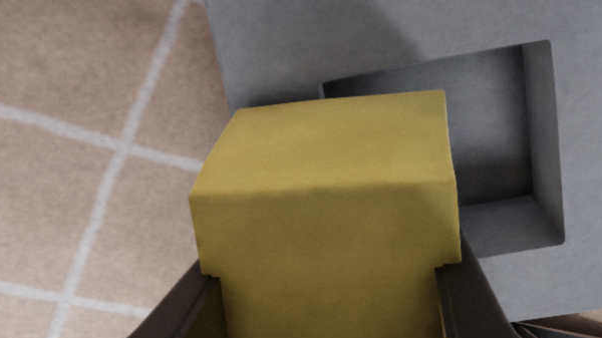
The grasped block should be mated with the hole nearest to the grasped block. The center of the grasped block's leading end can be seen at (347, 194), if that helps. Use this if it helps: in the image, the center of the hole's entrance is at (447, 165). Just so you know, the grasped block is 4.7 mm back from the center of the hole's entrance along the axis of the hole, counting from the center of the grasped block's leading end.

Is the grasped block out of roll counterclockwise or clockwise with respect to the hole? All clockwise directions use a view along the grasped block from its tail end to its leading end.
clockwise
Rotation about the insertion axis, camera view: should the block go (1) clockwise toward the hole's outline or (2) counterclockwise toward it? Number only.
2
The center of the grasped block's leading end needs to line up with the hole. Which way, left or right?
right
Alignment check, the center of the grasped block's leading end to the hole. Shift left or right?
right
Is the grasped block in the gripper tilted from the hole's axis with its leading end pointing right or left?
right
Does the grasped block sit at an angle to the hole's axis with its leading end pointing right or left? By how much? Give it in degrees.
5° right
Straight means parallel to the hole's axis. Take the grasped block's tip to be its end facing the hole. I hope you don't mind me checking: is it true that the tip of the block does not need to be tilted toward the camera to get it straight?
No
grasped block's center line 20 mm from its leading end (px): (341, 252)
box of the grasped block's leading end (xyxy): [233, 87, 457, 288]
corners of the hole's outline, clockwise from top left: (316, 79), (550, 38), (569, 246), (354, 278)
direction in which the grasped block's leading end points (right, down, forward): [0.13, -0.30, 0.95]
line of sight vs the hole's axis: 26°
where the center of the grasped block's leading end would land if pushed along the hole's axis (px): (346, 182)
